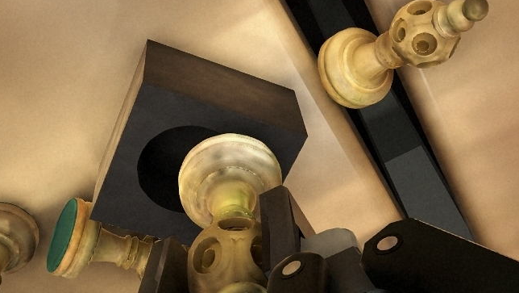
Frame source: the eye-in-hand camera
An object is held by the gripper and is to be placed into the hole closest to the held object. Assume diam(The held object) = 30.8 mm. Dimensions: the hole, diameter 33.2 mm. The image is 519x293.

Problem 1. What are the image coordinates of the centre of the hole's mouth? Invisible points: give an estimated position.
(189, 170)
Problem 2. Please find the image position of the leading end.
(230, 177)
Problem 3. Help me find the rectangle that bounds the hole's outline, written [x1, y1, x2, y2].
[137, 125, 241, 213]
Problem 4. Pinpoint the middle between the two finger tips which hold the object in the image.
(238, 245)
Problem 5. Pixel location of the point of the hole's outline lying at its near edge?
(186, 125)
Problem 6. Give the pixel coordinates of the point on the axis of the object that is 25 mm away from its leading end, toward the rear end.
(233, 224)
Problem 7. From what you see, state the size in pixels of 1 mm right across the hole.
3.2
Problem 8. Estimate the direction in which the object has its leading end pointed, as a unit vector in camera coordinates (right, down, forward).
[-0.06, -0.42, 0.91]
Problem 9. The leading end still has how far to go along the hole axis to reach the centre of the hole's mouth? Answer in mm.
12.2 mm
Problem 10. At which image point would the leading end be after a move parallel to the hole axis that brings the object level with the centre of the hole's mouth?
(228, 156)
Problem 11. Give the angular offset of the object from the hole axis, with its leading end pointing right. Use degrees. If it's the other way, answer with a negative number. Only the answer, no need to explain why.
1
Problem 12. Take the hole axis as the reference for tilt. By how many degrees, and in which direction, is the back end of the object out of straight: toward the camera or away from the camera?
5°, toward the camera
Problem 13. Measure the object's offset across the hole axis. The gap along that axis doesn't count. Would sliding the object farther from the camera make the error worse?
No
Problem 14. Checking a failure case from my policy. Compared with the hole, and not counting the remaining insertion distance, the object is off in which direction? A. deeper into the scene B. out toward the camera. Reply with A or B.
B
